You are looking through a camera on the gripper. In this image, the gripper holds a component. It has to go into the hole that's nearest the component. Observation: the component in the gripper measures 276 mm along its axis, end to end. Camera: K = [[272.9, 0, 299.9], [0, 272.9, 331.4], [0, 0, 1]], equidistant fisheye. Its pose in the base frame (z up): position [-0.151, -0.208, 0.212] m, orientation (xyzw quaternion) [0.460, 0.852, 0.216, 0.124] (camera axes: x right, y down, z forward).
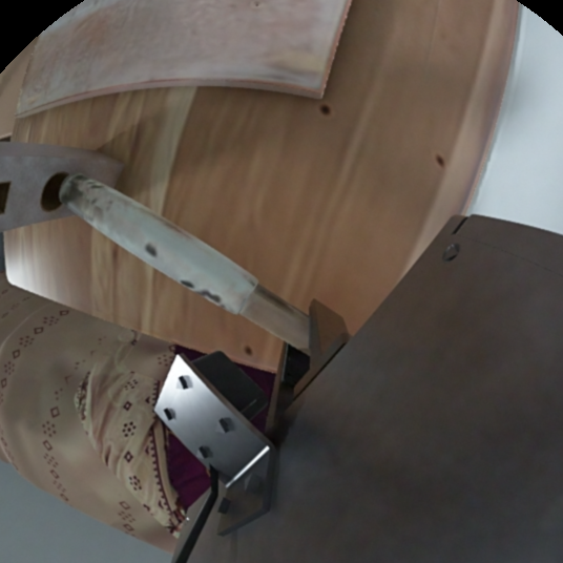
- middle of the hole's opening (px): (55, 191)
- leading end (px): (69, 186)
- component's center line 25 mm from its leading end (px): (91, 199)
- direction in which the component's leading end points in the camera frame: [-0.82, -0.51, -0.24]
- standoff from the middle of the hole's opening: 5.0 mm
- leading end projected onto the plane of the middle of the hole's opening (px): (65, 184)

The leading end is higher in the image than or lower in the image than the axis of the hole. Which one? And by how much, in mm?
7.5 mm higher

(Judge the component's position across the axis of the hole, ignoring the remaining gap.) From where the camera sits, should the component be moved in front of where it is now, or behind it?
in front

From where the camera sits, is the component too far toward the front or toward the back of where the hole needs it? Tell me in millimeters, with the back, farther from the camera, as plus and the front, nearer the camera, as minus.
+5.6 mm

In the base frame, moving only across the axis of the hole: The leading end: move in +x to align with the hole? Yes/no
yes

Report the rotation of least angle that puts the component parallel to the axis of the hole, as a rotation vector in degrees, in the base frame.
[-1, 0, 1]

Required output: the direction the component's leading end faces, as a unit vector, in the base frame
[-0.02, -1.00, -0.02]

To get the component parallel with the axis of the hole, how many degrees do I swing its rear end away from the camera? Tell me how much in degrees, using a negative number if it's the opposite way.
1

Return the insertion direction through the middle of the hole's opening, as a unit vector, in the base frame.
[0.00, -1.00, 0.00]

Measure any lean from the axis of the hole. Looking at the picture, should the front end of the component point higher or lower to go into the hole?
lower
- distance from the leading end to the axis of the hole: 9.3 mm
